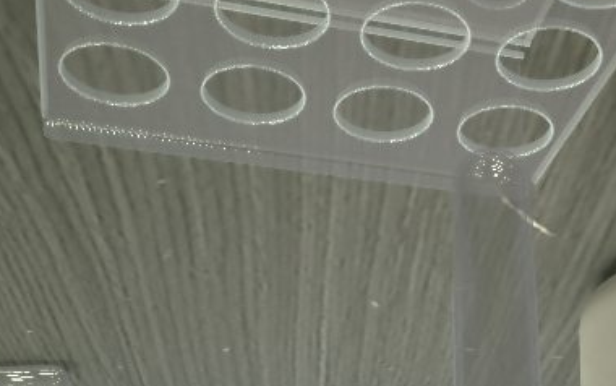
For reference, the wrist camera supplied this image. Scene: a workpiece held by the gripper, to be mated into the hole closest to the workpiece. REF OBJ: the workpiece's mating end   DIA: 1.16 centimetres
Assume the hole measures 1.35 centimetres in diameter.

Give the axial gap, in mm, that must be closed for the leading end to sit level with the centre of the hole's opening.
3.4 mm
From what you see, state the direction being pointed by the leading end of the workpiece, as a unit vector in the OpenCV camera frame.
[-0.03, -0.89, 0.45]
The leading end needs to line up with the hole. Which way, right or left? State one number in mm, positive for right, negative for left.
2.3
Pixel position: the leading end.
(490, 154)
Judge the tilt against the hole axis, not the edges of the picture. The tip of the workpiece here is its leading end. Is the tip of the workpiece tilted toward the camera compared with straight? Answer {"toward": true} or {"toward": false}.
{"toward": false}
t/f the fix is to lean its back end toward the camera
false
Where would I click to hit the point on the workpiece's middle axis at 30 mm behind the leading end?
(495, 336)
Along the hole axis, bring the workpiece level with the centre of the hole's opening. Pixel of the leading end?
(490, 134)
